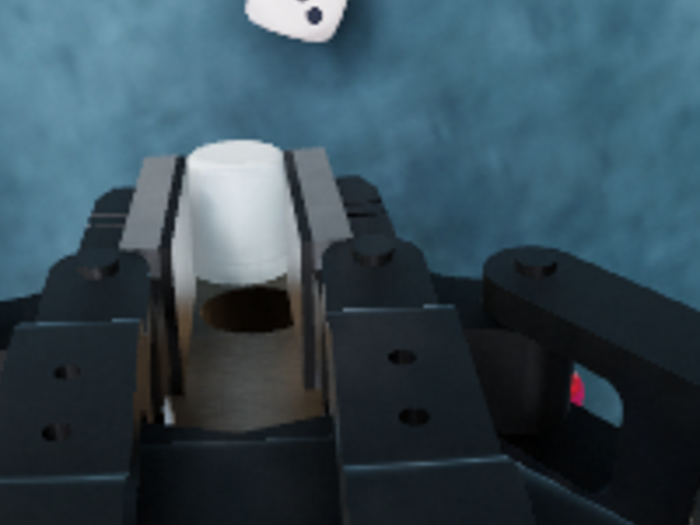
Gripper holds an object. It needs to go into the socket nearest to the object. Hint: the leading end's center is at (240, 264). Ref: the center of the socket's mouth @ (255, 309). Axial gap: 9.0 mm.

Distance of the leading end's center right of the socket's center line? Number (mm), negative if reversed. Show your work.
Leading end at (240, 264), socket at (255, 309)
Gap along the axis ≈ 9.0 mm
Pushed straight in, it lands at (243, 315)
Its miss has a component of 11.9 px left
Scale that way ≈ 6.13 px/mm
Offset = 11.9 / 6.13 = 1.9 mm
Final answer: -1.9
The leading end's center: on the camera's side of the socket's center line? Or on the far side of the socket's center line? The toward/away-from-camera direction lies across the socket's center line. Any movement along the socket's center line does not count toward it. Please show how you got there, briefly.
Leading end at (240, 264), socket at (255, 309)
Gap along the axis ≈ 9.0 mm
Pushed straight in, it lands at (243, 315)
Its miss has a component of 5.7 px towards the camera
Scale that way ≈ 2.59 px/mm
Offset = 5.7 / 2.59 = 2.2 mm
Final answer: Camera's side
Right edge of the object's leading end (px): (291, 262)
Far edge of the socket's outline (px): (253, 287)
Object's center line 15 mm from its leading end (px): (236, 175)
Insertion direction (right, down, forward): [0.05, 0.98, 0.20]
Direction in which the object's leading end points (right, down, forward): [0.04, 0.98, 0.21]
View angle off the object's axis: 67°
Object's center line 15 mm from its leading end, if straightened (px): (236, 175)
